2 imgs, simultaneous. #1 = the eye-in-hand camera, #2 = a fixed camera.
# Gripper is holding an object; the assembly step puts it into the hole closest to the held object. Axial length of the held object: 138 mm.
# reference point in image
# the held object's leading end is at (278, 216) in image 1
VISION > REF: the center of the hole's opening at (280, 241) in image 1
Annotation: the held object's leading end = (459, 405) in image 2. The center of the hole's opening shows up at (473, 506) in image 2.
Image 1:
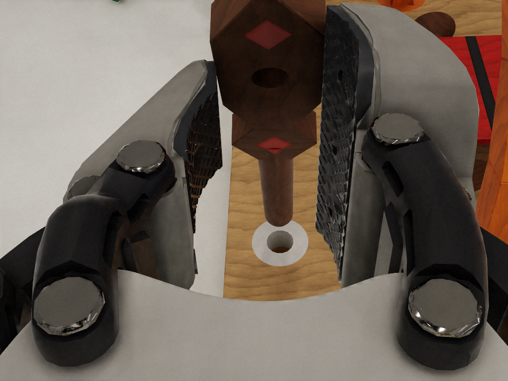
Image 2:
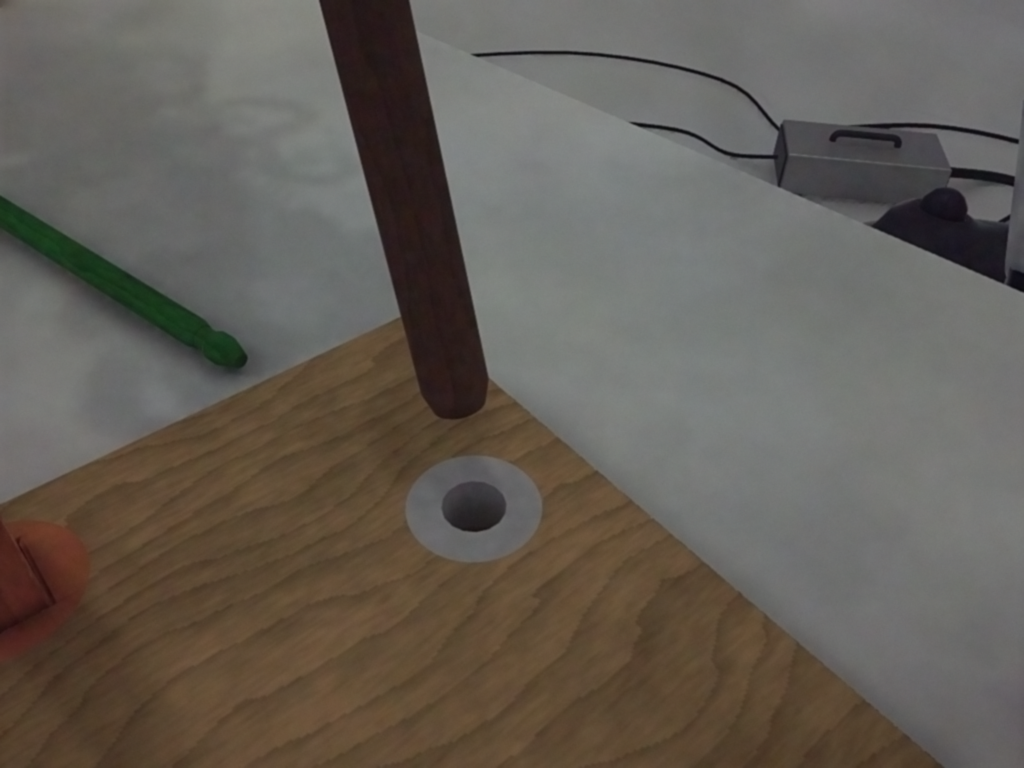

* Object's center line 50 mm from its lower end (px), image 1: (276, 164)
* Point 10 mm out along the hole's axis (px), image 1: (279, 228)
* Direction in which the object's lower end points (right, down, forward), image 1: [0.06, 0.37, 0.93]
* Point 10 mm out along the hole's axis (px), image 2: (473, 468)
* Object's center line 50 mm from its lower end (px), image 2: (385, 91)
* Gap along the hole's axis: 22.9 mm
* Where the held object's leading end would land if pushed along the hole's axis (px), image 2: (461, 497)
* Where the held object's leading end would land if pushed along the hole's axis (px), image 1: (281, 247)
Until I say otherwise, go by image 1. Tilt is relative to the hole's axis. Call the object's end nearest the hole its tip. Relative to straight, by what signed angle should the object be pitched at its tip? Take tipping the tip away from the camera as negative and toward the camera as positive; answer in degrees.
+15.3°
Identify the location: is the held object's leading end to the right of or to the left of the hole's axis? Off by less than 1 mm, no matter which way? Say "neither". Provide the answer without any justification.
neither
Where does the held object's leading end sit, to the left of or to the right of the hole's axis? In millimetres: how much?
Right, 0.3 mm
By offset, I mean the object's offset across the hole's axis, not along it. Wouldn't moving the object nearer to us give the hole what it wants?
No
